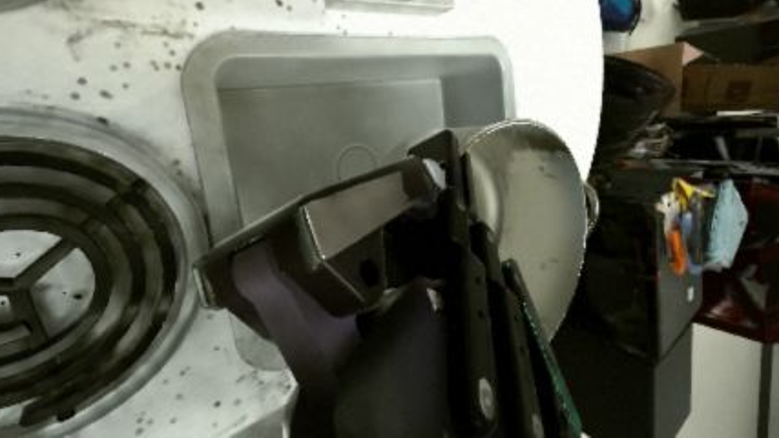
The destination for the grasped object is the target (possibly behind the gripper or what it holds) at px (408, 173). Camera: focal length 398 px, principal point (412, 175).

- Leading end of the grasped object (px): (429, 229)
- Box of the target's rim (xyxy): [209, 54, 515, 353]
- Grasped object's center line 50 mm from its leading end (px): (494, 251)
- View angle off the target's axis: 38.9 degrees
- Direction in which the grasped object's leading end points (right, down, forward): [-0.61, -0.12, 0.78]
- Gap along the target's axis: 41.8 mm
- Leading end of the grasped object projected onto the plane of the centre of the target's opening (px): (388, 218)

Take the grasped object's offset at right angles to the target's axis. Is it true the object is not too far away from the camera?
Yes

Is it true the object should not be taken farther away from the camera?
No

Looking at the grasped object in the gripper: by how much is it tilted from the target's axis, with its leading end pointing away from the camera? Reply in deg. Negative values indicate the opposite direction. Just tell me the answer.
+0.8

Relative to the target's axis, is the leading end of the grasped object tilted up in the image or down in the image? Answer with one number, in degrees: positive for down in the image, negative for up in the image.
-3.0
